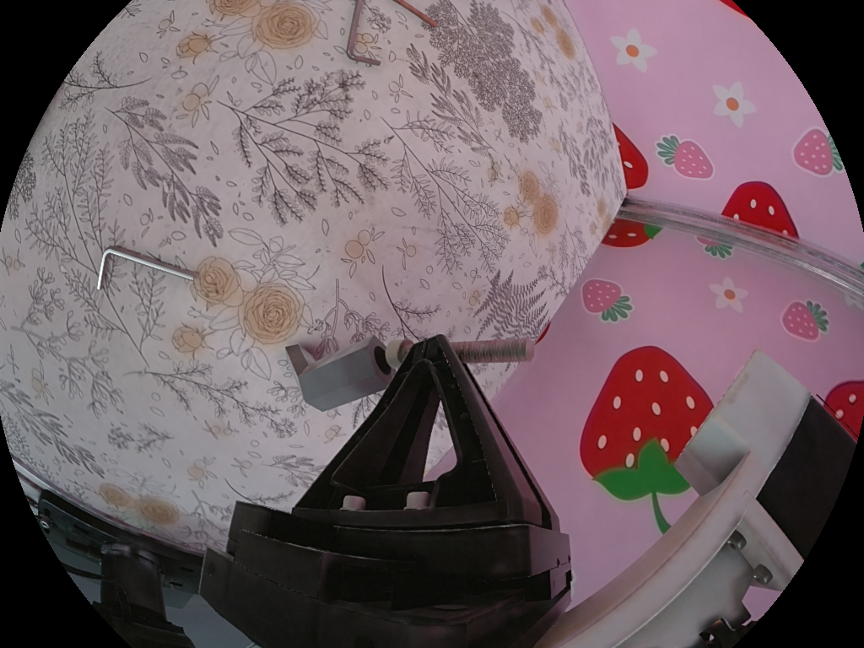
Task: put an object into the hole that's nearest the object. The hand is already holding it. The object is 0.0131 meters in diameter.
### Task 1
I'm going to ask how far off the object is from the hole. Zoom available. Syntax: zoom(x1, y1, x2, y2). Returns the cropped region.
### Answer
zoom(320, 280, 500, 460)
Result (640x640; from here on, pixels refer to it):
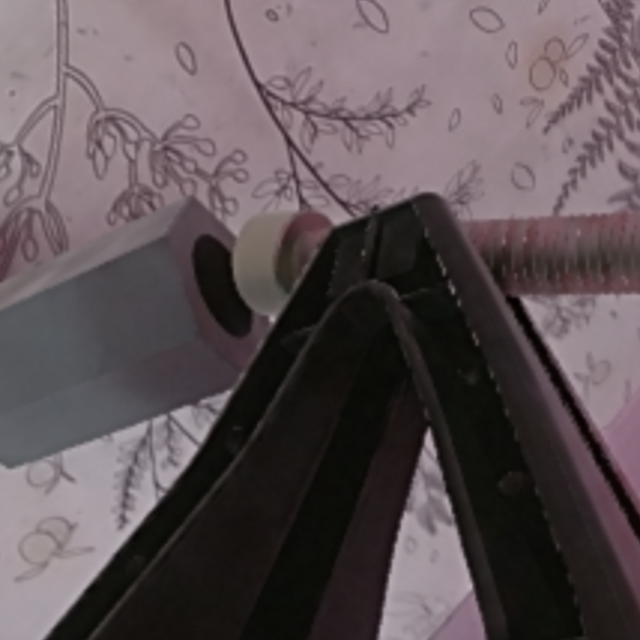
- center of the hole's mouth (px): [223, 285]
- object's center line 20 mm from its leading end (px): [391, 260]
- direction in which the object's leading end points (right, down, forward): [-0.79, 0.08, 0.60]
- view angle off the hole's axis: 66°
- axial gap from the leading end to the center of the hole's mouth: 10.7 mm
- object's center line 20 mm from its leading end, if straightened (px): [407, 203]
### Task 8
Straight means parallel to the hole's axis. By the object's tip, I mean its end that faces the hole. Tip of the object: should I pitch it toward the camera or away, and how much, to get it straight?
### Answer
Toward, 25°
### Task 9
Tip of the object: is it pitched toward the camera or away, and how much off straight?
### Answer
Away, 25°
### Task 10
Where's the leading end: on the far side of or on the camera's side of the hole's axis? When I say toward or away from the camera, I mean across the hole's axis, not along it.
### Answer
camera's side
